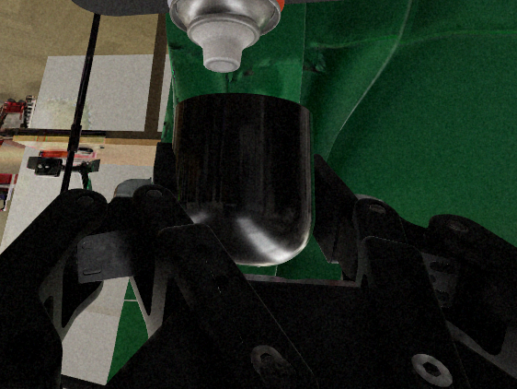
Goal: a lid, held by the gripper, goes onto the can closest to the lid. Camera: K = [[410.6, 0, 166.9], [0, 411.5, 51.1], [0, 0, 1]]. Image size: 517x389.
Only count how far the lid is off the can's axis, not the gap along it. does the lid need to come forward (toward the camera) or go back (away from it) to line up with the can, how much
back, 2.9 mm
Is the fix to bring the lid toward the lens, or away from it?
Away from the lens, 2.9 mm.
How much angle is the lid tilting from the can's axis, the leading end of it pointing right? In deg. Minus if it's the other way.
0.1
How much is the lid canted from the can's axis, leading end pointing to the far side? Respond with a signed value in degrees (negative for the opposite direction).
0.3
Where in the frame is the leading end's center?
[241, 114]
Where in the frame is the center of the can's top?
[221, 66]
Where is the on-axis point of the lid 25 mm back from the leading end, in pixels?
[239, 179]
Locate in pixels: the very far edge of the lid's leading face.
[239, 131]
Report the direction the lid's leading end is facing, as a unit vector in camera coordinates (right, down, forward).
[0.10, -0.91, 0.41]
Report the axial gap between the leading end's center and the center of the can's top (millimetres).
21.5
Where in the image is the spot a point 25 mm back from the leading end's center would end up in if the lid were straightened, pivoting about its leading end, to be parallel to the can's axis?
[240, 179]
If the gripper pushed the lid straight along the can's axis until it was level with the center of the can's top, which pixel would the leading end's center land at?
[242, 64]
